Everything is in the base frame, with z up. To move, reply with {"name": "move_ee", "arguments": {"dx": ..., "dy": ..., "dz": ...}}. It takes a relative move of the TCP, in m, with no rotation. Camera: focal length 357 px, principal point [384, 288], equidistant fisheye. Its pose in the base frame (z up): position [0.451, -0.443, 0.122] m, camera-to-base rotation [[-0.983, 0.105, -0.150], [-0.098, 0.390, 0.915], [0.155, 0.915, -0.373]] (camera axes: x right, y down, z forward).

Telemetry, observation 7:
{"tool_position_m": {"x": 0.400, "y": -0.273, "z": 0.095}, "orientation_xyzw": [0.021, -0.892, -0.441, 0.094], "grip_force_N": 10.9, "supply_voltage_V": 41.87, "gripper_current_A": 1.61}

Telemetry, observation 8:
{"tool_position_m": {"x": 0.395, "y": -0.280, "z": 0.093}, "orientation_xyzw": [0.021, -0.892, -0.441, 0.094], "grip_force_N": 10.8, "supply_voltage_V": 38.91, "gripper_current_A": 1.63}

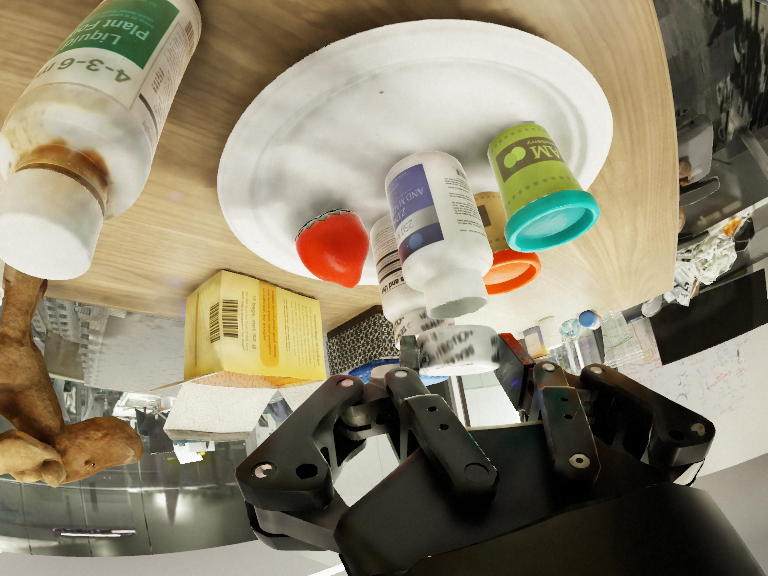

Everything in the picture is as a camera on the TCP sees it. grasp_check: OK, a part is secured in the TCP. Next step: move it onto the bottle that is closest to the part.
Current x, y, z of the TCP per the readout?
{"x": 0.395, "y": -0.280, "z": 0.093}

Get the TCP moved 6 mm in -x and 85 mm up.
{"name": "move_ee", "arguments": {"dx": -0.006, "dy": 0.000, "dz": 0.085}}
